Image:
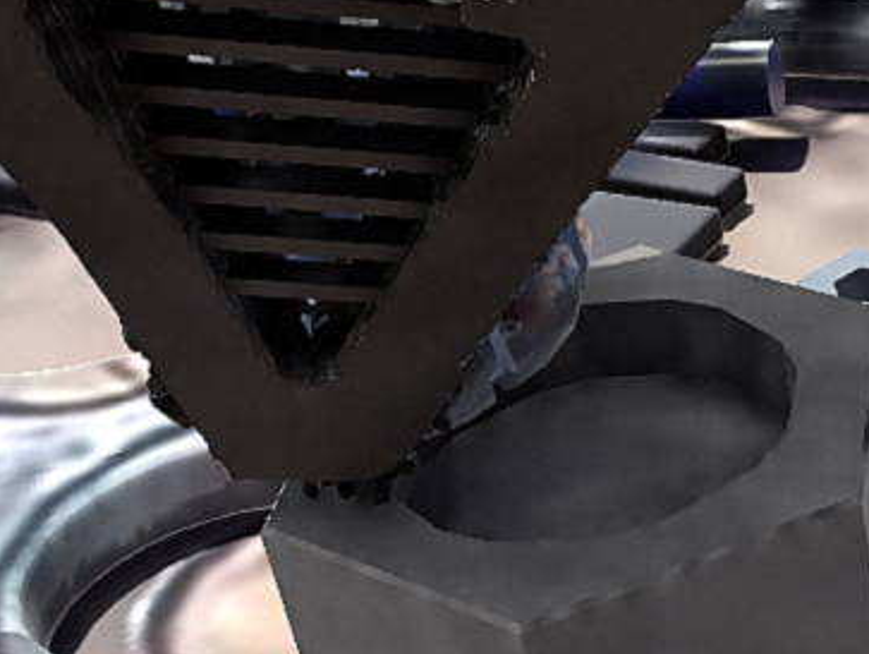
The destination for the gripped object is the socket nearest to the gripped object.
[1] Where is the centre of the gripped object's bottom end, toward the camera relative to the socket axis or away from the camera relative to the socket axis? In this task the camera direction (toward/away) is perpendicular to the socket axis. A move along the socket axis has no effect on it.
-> Away

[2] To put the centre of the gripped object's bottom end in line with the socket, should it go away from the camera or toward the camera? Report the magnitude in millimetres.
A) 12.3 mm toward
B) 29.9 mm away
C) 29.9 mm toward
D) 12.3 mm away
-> A

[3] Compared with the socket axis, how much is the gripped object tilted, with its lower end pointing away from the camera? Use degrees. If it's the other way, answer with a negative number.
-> 5

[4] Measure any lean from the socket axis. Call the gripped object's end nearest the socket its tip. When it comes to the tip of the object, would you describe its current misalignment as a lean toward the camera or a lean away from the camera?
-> Away

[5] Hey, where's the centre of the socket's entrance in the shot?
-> (587,411)

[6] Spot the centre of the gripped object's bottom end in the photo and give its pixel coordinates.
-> (415,339)

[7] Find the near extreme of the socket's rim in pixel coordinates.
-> (623,531)

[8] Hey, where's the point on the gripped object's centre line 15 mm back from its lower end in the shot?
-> (356,221)

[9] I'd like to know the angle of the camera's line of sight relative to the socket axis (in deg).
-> 57°

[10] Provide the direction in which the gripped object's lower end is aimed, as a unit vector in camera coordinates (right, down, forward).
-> [0.24, 0.75, 0.61]

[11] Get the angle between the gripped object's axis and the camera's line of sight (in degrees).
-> 56°

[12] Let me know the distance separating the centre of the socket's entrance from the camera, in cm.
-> 22.1 cm

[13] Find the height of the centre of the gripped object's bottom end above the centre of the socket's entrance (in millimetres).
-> 5.1 mm

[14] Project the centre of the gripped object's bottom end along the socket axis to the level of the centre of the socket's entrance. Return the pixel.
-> (426,382)

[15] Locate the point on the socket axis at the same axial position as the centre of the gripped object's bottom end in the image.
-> (578,367)

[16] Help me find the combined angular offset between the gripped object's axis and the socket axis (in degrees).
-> 11°
